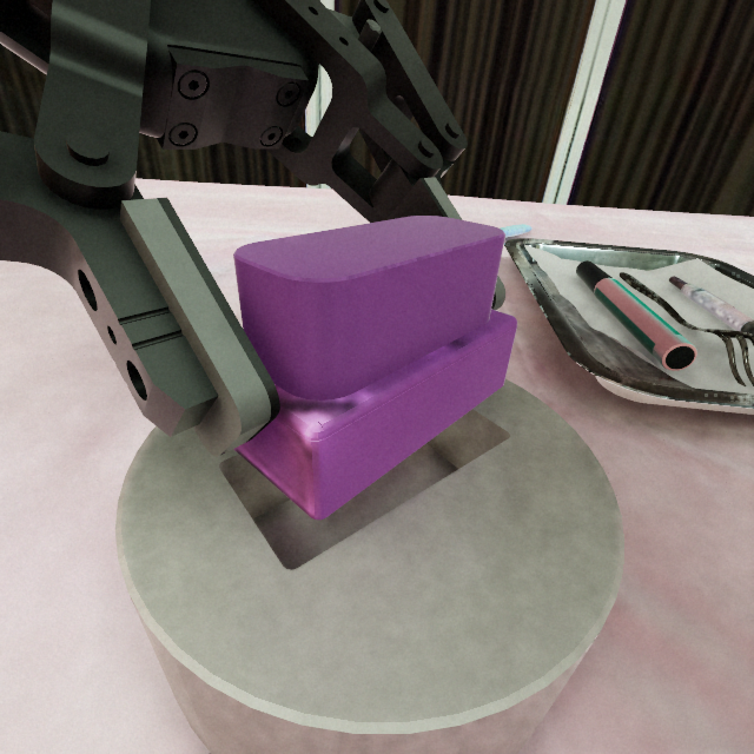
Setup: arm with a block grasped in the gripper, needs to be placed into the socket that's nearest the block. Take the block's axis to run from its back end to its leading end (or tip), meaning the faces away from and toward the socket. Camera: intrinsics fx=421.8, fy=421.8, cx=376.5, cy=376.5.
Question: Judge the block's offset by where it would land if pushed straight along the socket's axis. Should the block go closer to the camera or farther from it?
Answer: Closer
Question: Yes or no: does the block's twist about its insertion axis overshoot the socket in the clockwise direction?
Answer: No
